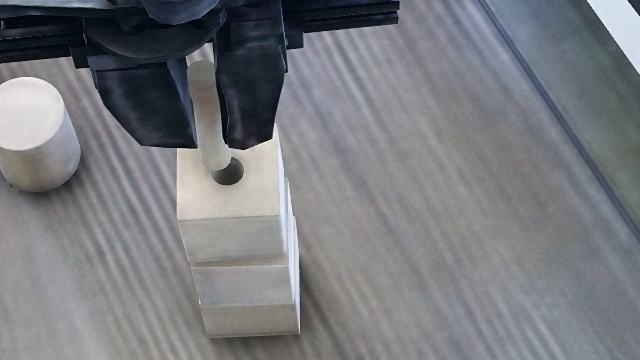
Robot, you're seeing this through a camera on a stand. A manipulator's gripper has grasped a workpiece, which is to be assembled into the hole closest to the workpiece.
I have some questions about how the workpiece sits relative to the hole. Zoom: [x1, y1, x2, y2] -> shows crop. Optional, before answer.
[170, 110, 280, 220]
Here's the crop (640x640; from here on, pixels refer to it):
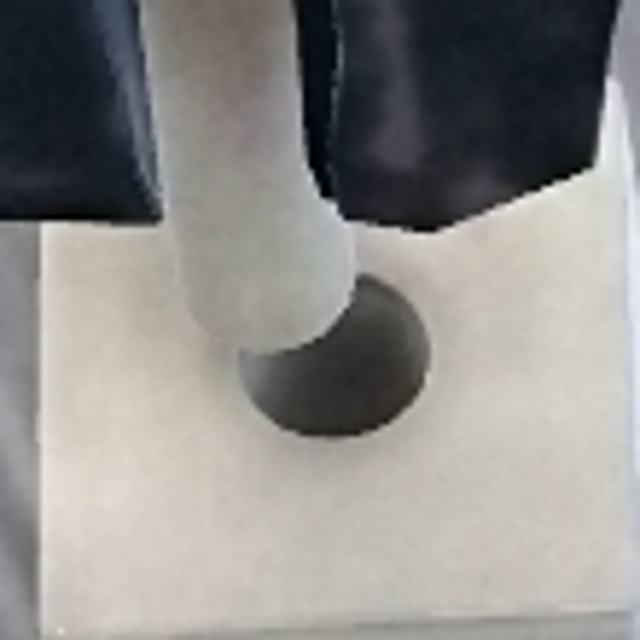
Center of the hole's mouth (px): x=332, y=354
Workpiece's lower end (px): x=268, y=277
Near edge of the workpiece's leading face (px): x=283, y=354
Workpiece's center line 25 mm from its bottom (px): x=227, y=28
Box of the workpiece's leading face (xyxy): [179, 198, 356, 356]
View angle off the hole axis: 30°
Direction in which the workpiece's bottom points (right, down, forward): [0.01, 0.44, 0.90]
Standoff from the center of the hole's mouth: 4 mm
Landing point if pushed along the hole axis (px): x=276, y=318
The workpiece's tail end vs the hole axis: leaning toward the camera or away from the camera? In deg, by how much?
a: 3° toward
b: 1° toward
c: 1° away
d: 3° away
a
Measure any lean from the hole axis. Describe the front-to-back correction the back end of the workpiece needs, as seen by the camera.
Leaning away from the camera
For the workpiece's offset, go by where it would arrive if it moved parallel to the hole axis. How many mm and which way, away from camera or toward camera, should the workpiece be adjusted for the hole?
3 mm toward the camera.
